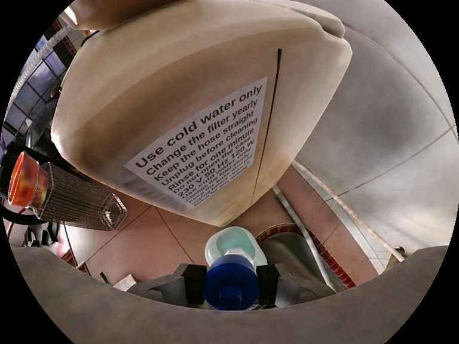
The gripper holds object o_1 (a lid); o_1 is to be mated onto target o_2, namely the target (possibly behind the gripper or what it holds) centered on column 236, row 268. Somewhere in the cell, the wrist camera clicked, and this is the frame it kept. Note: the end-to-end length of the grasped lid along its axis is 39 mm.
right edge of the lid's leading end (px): (255, 274)
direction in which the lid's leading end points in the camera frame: [0.04, 0.30, 0.95]
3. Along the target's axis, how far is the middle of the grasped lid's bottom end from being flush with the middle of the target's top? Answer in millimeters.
Hard to tell from nearly end-on: about 1 to 13 mm. A side view would settle it.
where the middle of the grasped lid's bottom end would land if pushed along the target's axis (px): (232, 273)
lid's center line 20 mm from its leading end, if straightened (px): (231, 285)
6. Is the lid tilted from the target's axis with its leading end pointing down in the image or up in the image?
up
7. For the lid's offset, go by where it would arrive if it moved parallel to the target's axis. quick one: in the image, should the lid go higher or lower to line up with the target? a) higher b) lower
a
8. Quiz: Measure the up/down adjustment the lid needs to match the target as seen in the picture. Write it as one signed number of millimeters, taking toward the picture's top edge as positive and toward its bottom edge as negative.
+3.7 mm
